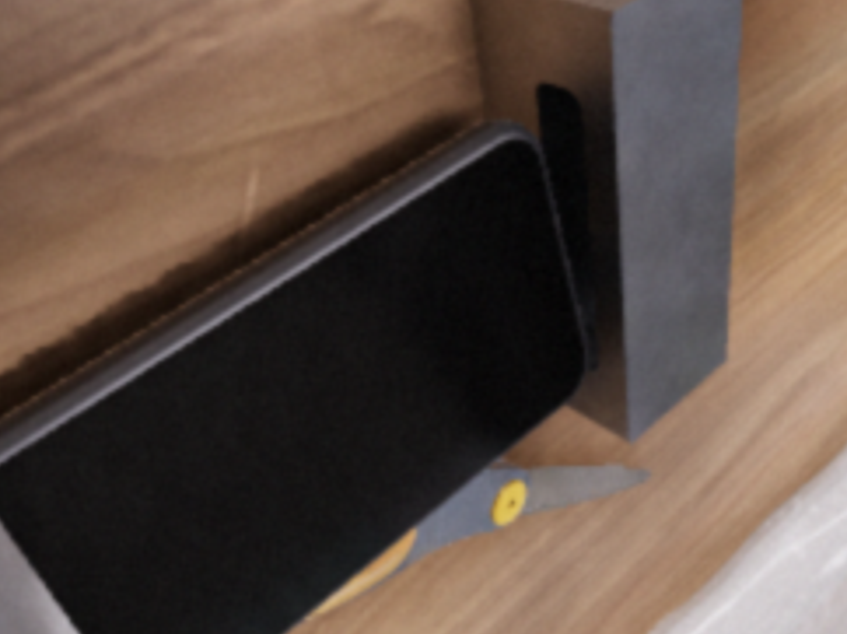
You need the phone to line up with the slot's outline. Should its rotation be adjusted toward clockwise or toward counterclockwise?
It should be adjusted toward clockwise.
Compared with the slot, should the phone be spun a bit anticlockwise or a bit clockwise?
clockwise
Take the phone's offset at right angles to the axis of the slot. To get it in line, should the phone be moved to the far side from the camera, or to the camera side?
To the camera side, 3.3 mm.
